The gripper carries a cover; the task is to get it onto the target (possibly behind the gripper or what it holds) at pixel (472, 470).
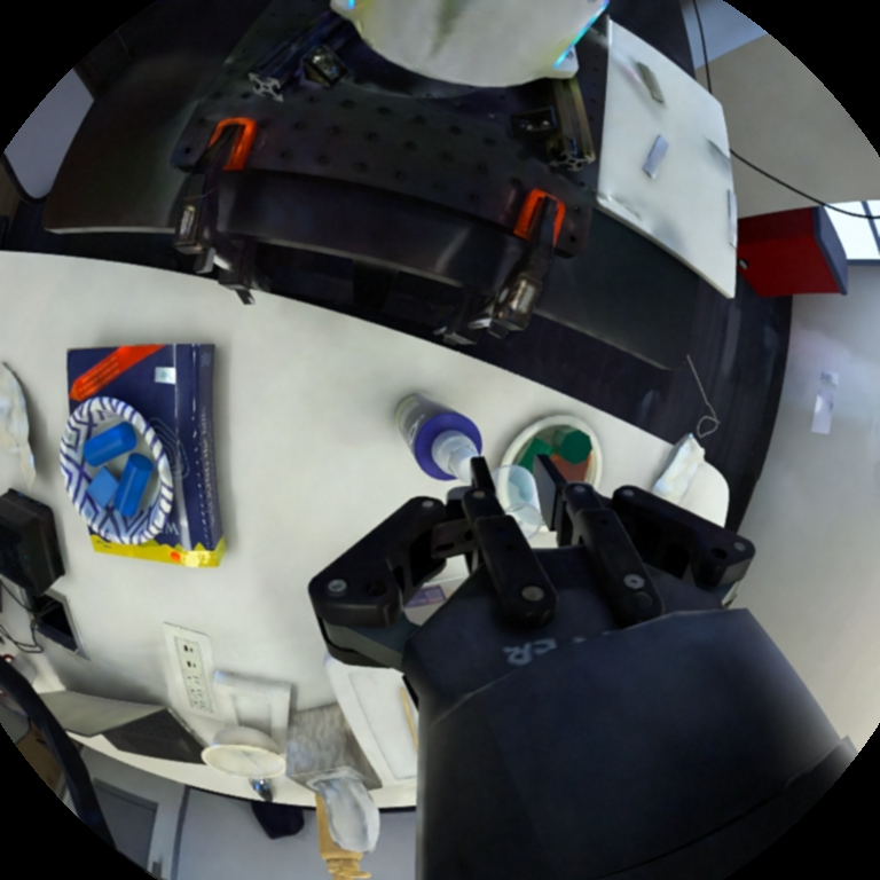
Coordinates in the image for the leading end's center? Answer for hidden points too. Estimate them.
(509, 488)

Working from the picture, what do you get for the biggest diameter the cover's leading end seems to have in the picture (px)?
53 px

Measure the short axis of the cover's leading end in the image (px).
47 px

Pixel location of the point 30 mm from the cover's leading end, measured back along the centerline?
(519, 521)

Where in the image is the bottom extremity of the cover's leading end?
(507, 512)

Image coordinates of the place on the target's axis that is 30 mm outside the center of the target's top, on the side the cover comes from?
(491, 488)

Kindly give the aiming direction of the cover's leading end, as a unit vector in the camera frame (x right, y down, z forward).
[0.03, -0.33, 0.94]

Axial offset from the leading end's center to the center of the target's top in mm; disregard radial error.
40 mm

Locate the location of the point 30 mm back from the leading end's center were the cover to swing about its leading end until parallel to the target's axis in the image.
(538, 514)

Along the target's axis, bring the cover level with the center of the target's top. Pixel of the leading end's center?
(481, 464)

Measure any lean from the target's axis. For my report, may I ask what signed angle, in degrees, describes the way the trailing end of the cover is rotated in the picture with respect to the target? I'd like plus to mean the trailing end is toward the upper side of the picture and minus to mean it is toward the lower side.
-5.3°

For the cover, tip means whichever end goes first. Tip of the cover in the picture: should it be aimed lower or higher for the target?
lower

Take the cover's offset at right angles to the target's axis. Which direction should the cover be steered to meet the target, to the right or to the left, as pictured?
It should be steered to the left.

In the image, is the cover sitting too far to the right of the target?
Yes

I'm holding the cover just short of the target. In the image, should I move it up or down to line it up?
down

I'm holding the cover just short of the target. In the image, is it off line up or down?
up

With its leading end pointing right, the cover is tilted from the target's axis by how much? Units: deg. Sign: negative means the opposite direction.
15.0

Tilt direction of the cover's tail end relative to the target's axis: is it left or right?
left
